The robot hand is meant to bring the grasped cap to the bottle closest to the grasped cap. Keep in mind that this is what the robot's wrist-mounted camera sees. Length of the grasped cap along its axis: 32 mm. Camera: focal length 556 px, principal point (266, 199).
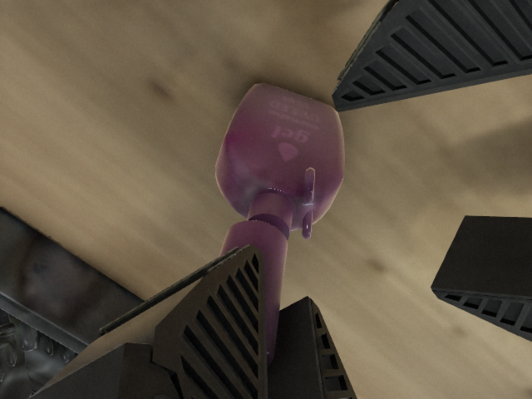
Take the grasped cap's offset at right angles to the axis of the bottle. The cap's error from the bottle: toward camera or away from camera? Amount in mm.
Toward camera, 2 mm.

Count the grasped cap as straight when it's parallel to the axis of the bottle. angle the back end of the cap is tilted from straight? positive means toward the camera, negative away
-9°

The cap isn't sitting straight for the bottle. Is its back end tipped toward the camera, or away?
Away

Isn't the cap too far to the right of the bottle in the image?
No

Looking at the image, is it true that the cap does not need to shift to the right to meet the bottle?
No

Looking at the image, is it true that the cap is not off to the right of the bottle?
Yes
